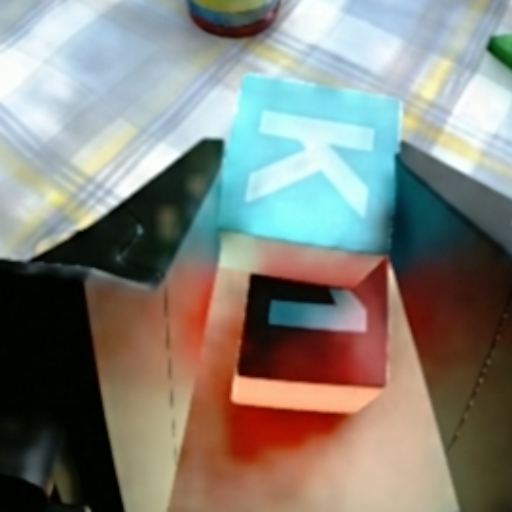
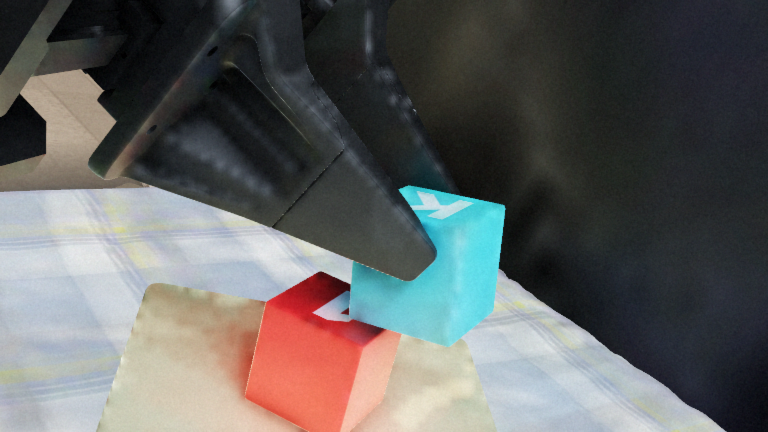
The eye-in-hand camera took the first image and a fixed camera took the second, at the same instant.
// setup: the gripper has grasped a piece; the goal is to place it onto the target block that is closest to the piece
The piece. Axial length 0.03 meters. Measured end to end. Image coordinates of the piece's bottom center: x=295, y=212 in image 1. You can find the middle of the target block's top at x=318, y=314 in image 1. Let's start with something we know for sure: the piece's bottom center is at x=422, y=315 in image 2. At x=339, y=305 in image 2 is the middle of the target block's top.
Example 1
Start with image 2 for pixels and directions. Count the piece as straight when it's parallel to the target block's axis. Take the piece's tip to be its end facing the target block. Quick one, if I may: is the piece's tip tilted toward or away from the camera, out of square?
Toward
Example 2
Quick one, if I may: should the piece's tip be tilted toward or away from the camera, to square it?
Away
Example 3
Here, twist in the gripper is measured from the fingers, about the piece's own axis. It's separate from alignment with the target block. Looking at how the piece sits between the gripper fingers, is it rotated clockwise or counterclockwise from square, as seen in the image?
Clockwise
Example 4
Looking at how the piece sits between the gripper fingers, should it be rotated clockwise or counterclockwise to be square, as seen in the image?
Counterclockwise
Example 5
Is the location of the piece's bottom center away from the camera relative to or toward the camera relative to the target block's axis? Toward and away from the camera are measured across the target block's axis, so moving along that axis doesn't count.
toward
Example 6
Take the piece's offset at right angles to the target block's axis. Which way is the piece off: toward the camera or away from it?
Toward the camera, 0.7 mm.
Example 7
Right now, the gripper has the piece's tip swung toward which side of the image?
Right
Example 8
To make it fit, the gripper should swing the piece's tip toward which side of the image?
Left
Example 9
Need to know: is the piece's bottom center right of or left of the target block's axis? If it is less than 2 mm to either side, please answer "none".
right
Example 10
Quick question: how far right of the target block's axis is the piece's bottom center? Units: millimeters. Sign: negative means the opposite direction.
22.0
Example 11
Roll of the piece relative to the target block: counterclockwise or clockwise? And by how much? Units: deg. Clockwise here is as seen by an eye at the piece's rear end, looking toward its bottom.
clockwise, 4°
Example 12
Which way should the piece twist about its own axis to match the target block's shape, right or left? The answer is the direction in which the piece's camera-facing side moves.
right
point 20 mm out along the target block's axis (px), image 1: x=334, y=279
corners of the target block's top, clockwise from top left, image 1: x=251, y=242, x=390, y=254, x=389, y=388, x=234, y=377
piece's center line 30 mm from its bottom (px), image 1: x=312, y=160
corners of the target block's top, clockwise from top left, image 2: x=263, y=301, x=319, y=268, x=410, y=309, x=362, y=347
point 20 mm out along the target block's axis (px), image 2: x=356, y=238
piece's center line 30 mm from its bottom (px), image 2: x=432, y=206
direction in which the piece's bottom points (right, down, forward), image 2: [-0.07, 0.95, 0.29]
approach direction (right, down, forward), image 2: [-0.24, 0.90, 0.35]
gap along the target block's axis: 4.0 mm
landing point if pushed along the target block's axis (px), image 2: x=418, y=328
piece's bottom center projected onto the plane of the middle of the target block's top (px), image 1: x=293, y=221
